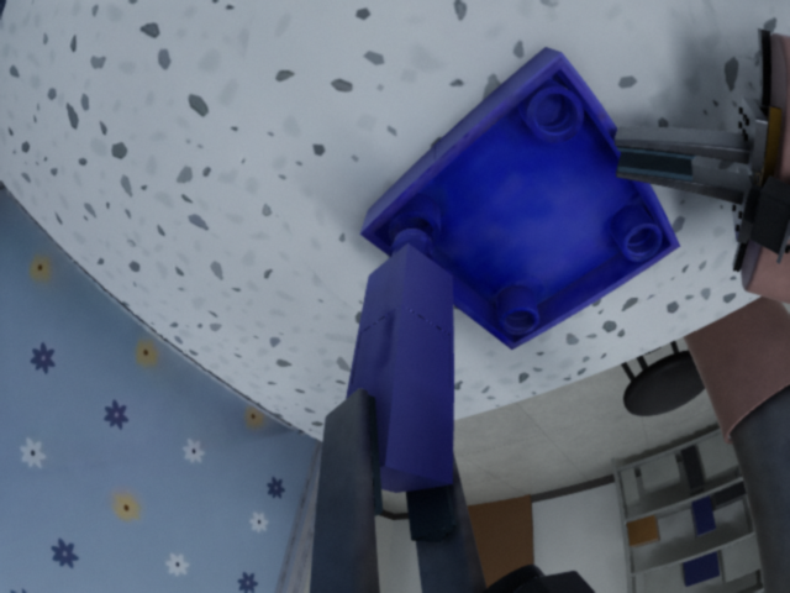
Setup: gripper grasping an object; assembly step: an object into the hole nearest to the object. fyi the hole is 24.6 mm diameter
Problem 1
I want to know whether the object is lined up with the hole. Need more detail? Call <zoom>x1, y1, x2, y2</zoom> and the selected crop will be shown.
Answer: <zoom>250, 130, 510, 390</zoom>
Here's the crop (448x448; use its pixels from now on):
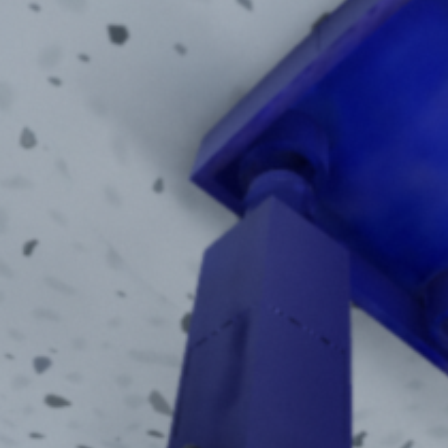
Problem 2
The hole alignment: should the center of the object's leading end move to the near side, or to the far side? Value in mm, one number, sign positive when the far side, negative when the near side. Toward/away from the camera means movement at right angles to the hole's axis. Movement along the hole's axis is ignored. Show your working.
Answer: Leading end at [280, 194], hole at [283, 178]
Gap along the axis ≈ 29.3 mm
Pushed straight in, it lands at [285, 147]
Its miss has a component of 31.3 px to the near side
Scale that way ≈ 2.32 px/mm
Offset = 31.3 / 2.32 = 13.5 mm
Final answer: 13.5
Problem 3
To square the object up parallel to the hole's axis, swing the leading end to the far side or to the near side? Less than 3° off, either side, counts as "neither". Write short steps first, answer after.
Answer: If it were straight, the object would be seen about 35° from end-on
It's seen about 40° from end-on
Its back end leans 40 - 35 = 5° to the far side, so its leading end points to the near side
Final answer: far side
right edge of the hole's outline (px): [317, 182]
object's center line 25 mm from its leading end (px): [276, 249]
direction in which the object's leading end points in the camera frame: [0.09, -0.74, 0.66]
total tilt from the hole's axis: 5°
